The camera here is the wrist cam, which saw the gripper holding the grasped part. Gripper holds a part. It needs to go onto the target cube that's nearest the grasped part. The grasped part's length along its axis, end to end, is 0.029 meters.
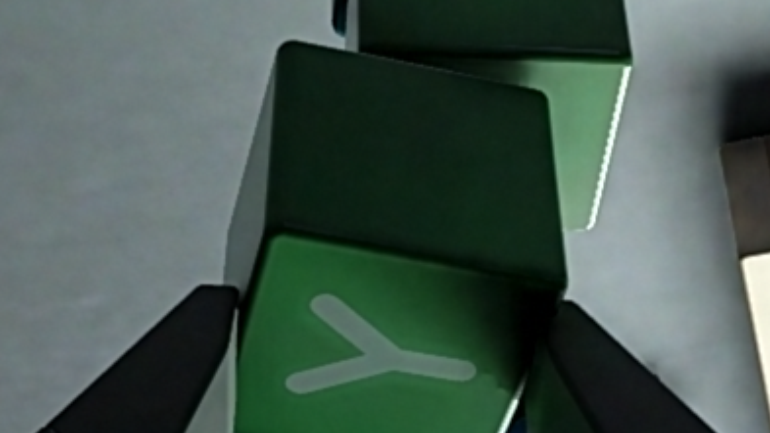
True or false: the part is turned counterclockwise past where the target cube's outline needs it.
False

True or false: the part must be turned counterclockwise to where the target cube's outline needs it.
True

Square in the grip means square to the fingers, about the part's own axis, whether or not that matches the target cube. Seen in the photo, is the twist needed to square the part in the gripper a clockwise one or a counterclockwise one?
It's a counterclockwise twist.

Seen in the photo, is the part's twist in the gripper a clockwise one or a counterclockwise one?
It's a clockwise twist.

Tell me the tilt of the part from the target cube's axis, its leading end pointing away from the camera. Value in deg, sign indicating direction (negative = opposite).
8

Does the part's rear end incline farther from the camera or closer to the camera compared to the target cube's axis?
Closer

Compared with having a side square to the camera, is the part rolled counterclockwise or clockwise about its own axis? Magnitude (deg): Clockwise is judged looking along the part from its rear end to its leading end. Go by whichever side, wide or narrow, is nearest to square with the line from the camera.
Clockwise, 14 degrees

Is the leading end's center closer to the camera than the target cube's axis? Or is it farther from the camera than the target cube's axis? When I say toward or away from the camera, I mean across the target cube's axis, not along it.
Closer
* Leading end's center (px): [384, 164]
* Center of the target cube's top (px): [484, 147]
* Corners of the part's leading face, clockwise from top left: [280, 31], [553, 87], [477, 282], [225, 236]
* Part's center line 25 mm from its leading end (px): [384, 329]
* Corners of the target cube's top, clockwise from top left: [357, 46], [638, 58], [596, 236], [343, 229]
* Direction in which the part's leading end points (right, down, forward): [-0.05, -0.65, 0.76]
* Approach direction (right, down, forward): [-0.06, -0.74, 0.67]
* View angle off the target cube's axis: 48 degrees
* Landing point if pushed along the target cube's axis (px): [384, 146]
